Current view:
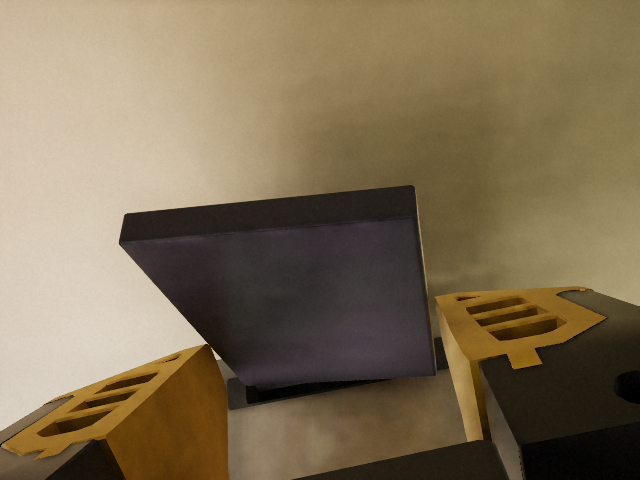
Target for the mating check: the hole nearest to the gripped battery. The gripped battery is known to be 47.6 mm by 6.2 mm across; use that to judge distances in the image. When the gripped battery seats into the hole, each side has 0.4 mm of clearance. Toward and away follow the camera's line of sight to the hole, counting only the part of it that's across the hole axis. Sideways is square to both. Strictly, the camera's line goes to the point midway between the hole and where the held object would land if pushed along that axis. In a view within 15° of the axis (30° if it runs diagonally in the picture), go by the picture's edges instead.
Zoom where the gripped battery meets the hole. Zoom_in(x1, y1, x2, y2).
zoom_in(130, 110, 500, 480)
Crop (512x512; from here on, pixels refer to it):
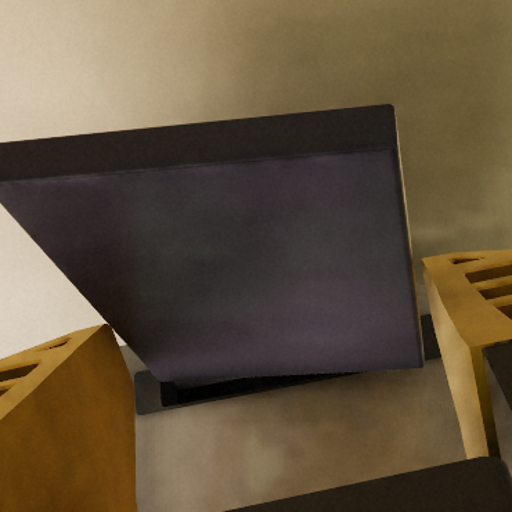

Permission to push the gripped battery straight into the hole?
No. Twist the gripped battery 8 deg counterclockwise, as seen from its tail end. Then slide it straight in.

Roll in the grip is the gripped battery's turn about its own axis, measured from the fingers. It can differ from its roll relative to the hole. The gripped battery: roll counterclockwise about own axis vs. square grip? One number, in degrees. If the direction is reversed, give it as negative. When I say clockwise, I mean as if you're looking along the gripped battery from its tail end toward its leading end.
-9
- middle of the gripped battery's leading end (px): (288, 359)
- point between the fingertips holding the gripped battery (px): (274, 331)
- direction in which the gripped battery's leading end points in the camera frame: [0.19, 0.51, 0.84]
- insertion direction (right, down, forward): [0.20, 0.50, 0.84]
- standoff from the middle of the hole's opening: 3 mm
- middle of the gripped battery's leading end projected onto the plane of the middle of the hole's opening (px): (291, 364)
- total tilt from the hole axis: 1 deg
